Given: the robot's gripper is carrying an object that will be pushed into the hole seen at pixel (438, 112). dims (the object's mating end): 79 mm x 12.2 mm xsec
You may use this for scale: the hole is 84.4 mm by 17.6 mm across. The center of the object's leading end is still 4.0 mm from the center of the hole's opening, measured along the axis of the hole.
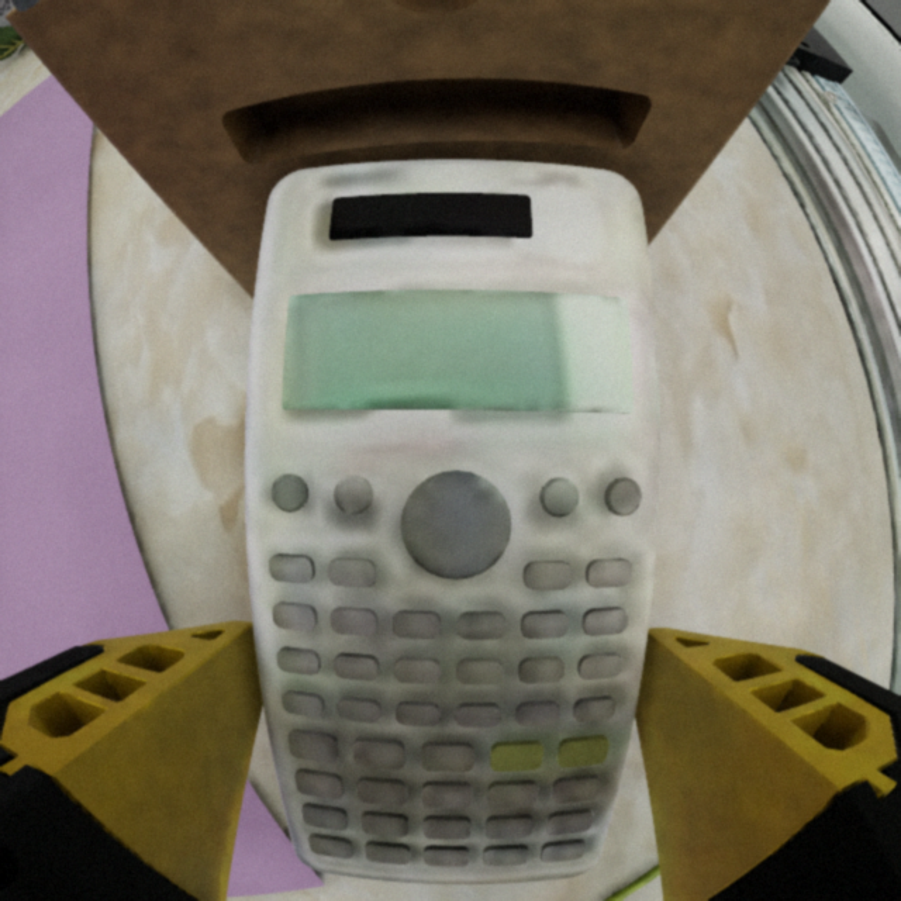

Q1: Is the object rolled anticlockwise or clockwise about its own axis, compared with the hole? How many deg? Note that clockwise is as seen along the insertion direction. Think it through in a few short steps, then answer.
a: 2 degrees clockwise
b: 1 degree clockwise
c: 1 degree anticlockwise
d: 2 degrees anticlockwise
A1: Across its leading end, its midline runs from (292, 181) to (617, 182)
Matched to the hole, that would run from (291, 179) to (615, 184)
So it's rolled about 2° anticlockwise
So: d
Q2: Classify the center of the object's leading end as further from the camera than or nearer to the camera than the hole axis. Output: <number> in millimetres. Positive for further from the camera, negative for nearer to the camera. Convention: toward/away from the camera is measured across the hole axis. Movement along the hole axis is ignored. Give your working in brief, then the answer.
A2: Leading end at (454, 170), hole at (438, 112)
Gap along the axis ≈ 4.0 mm
Pushed straight in, it lands at (453, 157)
Its miss has a component of 46.5 px further from the camera
Scale that way ≈ 3.22 px/mm
Offset = 46.5 / 3.22 = 14.4 mm
So: 14.4
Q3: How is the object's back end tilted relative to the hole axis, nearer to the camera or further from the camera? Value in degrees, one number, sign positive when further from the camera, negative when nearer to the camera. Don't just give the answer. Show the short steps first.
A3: If it were straight, the object would be seen about 49° from end-on
It's seen about 55° from end-on
Its back end leans 55 - 49 = 6° further from the camera, so its leading end points nearer to the camera
So: 6
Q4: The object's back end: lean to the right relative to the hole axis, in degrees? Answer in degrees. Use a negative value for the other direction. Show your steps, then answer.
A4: Leading end at (454, 170)
50 mm back along its center line: (452, 397)
If it were straight, that would be at (470, 392)
The difference has a component of 19.1 px to the left
At about 5.53 px/mm, that's 19.1 / 5.53 = 3.5 mm
Its back end leans asin(3.5 / 50) = 4° that way, so its leading end points to the right
So: -4
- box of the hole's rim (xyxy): [216, 96, 656, 166]
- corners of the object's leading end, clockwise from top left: (284, 167), (625, 168), (609, 195), (300, 193)
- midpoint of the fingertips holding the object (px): (449, 655)
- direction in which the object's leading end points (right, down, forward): [0.01, -1.00, 0.00]
